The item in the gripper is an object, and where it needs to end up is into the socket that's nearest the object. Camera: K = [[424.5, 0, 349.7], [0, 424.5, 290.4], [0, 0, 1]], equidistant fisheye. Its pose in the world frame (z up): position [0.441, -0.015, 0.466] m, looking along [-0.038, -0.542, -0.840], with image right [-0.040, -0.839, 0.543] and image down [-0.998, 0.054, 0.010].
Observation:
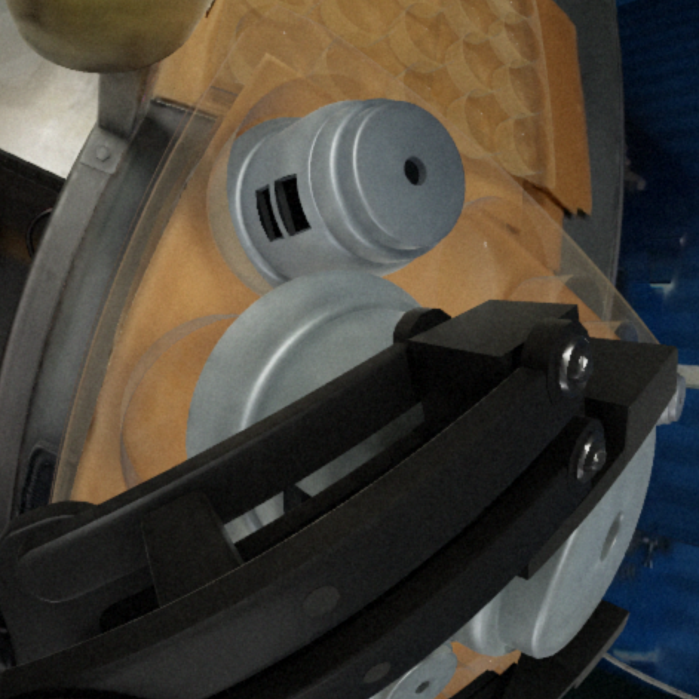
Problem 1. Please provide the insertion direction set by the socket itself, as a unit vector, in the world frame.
[0.00, 0.00, -1.00]
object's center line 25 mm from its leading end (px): [395, 453]
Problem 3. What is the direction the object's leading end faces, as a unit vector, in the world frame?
[0.02, 0.06, -1.00]
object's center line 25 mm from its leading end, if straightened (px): [390, 453]
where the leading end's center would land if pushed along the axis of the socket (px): [287, 399]
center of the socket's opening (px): [259, 451]
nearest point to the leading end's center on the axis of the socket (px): [303, 491]
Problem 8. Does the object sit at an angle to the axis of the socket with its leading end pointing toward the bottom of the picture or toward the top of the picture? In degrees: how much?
1 deg up
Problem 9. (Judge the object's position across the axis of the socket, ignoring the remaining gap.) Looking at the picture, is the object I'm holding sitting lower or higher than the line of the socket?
higher
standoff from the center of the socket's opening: 36 mm
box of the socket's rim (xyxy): [119, 313, 372, 565]
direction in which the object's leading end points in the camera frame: [-0.60, -0.03, 0.80]
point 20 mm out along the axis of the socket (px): [281, 471]
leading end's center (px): [338, 427]
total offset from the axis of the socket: 22 mm
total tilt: 4 deg
